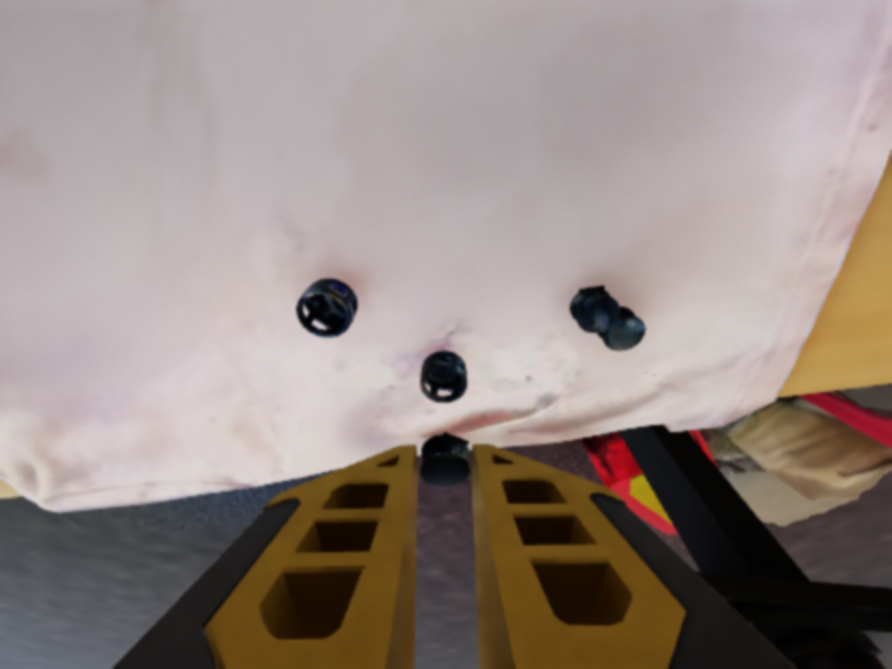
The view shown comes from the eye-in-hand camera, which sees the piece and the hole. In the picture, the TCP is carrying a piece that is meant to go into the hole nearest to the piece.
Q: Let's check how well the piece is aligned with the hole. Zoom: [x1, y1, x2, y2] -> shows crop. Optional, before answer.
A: [370, 300, 550, 480]
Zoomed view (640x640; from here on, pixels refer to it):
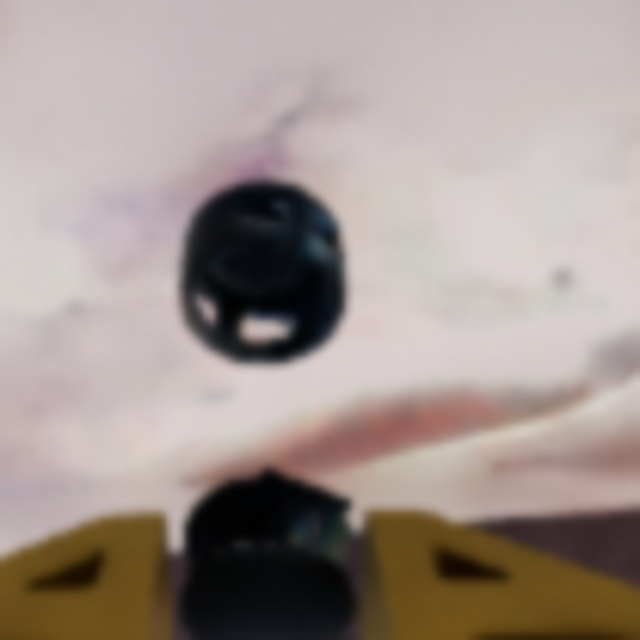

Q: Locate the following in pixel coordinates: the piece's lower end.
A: [266, 530]

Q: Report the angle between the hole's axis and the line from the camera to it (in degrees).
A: 40

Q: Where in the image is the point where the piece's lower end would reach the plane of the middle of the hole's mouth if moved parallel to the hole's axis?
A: [265, 320]

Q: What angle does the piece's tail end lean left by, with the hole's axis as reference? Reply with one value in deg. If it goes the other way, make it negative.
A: 0

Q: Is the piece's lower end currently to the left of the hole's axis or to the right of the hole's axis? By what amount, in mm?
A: 0 mm
